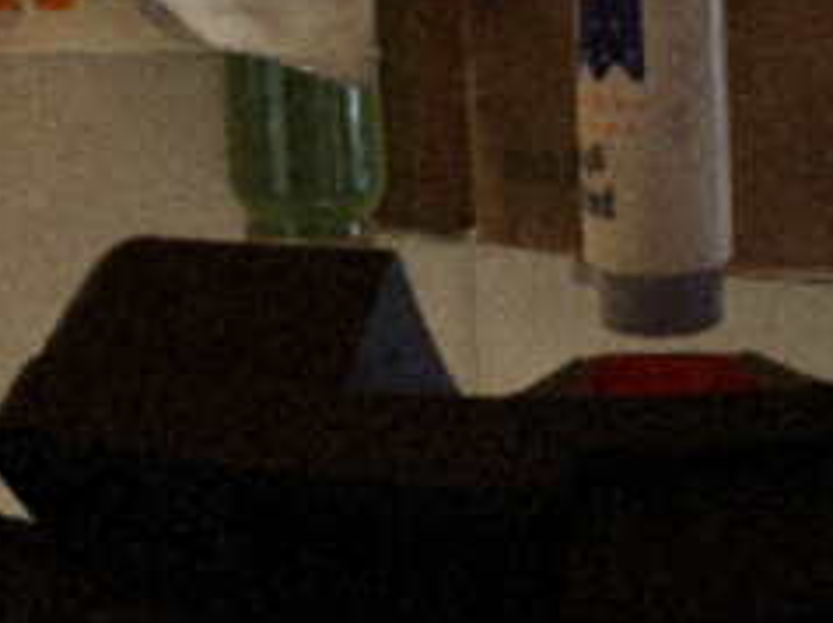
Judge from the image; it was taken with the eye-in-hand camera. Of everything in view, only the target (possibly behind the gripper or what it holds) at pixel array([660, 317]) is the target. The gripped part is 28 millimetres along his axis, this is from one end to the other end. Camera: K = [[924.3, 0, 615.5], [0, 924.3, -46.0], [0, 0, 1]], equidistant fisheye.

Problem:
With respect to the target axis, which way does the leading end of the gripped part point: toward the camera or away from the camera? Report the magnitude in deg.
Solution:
Away, 19°
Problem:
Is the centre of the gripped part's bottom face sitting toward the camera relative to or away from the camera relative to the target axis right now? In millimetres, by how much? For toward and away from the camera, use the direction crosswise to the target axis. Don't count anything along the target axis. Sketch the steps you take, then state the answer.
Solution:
Leading end at [663, 355], target at [660, 317]
Gap along the axis ≈ 7.3 mm
Pushed straight on, it lands at [663, 317]
Its miss has a component of 0.1 px away from the camera
Scale that way ≈ 1.8 px/mm
Offset = 0.1 / 1.8 = 0.1 mm
So: Away, 0.1 mm
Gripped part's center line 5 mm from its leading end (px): [664, 382]
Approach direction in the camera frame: [-0.02, -1.00, 0.06]
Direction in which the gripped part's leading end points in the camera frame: [0.00, -0.92, 0.39]
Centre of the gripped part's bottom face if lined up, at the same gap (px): [661, 355]
